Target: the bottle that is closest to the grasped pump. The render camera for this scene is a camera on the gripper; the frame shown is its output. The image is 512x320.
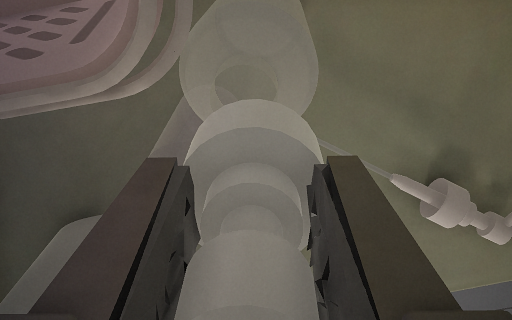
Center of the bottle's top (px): (246, 84)
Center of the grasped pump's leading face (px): (255, 161)
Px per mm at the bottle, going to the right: 3.3
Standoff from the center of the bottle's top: 61 mm
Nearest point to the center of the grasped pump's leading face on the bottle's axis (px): (228, 173)
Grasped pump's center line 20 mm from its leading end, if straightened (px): (249, 216)
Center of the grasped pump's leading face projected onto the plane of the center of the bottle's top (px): (263, 76)
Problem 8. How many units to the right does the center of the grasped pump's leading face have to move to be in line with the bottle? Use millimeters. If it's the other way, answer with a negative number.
-5
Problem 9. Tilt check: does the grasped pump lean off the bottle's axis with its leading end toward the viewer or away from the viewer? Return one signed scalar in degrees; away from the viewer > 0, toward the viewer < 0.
0
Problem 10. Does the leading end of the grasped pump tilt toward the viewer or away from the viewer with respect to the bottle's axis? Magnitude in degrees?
0 deg
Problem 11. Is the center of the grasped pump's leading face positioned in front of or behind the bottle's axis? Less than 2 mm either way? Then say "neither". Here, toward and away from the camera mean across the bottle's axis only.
In front
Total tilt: 1 deg
